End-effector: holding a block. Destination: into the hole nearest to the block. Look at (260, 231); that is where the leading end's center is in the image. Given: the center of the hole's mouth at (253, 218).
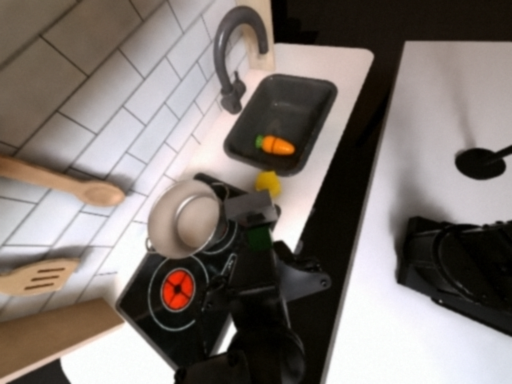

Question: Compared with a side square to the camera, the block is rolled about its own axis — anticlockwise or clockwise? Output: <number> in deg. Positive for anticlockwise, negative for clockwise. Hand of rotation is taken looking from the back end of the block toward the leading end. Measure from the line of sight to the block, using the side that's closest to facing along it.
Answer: 8
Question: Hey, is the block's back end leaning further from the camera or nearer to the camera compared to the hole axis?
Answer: Nearer
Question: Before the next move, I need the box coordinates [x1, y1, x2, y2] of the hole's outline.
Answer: [239, 212, 266, 223]
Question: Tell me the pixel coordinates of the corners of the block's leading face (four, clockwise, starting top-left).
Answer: (246, 230), (267, 225), (271, 231), (253, 236)
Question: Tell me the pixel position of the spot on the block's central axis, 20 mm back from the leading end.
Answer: (263, 247)
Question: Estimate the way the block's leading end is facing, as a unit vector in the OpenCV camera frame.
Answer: [-0.20, -0.87, 0.45]
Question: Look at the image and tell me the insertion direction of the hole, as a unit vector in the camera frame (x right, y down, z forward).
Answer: [-0.20, -0.91, 0.37]
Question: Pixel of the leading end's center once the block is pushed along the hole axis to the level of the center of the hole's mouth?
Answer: (257, 216)
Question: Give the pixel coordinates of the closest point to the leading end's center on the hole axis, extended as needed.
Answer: (256, 232)
